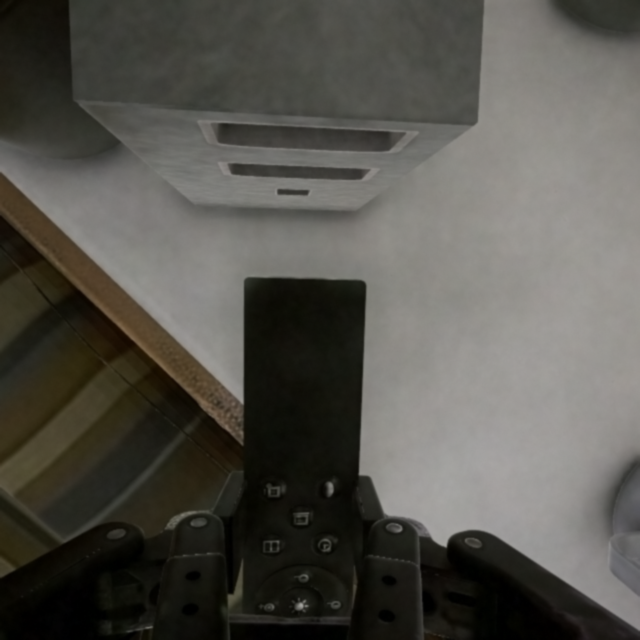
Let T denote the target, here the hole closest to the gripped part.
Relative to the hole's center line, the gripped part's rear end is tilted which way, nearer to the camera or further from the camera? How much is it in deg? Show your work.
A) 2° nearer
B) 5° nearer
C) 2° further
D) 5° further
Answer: If it were straight, the gripped part would be seen about 91° from end-on
It's seen about 93° from end-on
Its rear end leans 93 - 91 = 2° further from the camera, so its leading end points nearer to the camera
=> C
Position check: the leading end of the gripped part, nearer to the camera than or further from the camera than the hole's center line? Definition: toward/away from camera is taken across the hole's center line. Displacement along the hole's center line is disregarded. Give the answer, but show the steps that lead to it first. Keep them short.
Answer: Leading end at (304, 277), hole at (298, 172)
Gap along the axis ≈ 31.3 mm
Pushed straight in, it lands at (306, 180)
Its miss has a component of 7.3 px further from the camera
Scale that way ≈ 0.68 px/mm
Offset = 7.3 / 0.68 = 10.7 mm
=> Further
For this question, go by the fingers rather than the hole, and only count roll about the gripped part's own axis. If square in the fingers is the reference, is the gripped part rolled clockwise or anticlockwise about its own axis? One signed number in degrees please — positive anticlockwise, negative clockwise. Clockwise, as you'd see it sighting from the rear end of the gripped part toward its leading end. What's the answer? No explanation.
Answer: -5
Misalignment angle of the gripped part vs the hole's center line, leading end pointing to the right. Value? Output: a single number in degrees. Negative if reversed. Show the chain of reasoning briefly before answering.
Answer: Leading end at (304, 277)
50 mm back along its center line: (301, 422)
If it were straight, that would be at (302, 424)
The difference has a component of 1.9 px to the left
At about 2.91 px/mm, that's 1.9 / 2.91 = 0.7 mm
Its rear end leans asin(0.7 / 50) = 1° that way, so its leading end points to the right
=> 1
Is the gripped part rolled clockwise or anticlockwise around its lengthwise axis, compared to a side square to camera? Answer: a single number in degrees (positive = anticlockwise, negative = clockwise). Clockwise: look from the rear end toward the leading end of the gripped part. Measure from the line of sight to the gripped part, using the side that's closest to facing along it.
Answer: -3
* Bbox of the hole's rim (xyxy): [226, 162, 371, 180]
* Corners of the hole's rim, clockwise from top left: (226, 162), (371, 169), (360, 180), (232, 175)
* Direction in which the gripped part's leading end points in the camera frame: [0.03, -0.99, -0.14]
